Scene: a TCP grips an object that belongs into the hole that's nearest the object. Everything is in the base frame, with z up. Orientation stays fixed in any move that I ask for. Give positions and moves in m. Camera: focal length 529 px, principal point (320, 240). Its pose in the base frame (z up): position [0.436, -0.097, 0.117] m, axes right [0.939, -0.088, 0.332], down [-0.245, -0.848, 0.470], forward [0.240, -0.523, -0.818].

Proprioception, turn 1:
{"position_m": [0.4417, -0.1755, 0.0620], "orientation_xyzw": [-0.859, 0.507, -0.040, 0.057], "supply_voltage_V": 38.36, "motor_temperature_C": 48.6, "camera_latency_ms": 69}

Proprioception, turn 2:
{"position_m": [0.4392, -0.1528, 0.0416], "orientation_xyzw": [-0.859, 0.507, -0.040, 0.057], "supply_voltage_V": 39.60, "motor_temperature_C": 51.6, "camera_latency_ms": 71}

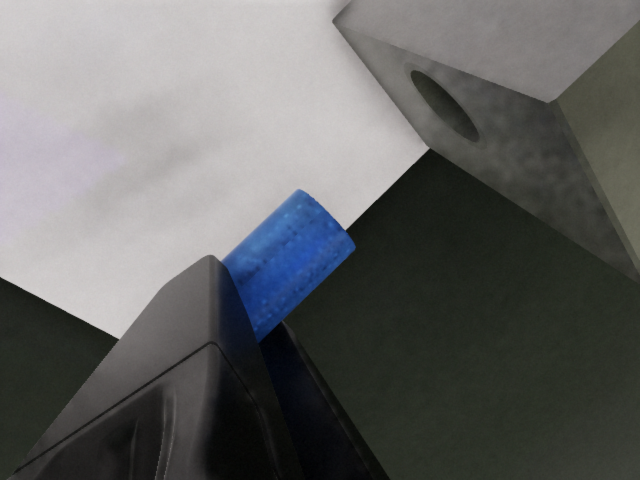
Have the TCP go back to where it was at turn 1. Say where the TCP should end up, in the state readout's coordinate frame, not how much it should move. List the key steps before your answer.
Now at [0.4392, -0.1528, 0.0416]
Move by [0.0025, -0.0227, 0.0204]
x: 0.4392 + 0.0025 = 0.4417
y: -0.1528 - 0.0227 = -0.1755
z: 0.0416 + 0.0204 = 0.0620
=> [0.4417, -0.1755, 0.0620]

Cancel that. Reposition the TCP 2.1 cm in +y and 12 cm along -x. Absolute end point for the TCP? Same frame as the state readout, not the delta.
[0.3192, -0.1318, 0.0416]

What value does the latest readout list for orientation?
[-0.859, 0.507, -0.040, 0.057]

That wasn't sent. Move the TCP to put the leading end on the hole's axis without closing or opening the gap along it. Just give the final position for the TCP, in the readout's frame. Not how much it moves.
[0.4393, -0.1530, 0.0417]
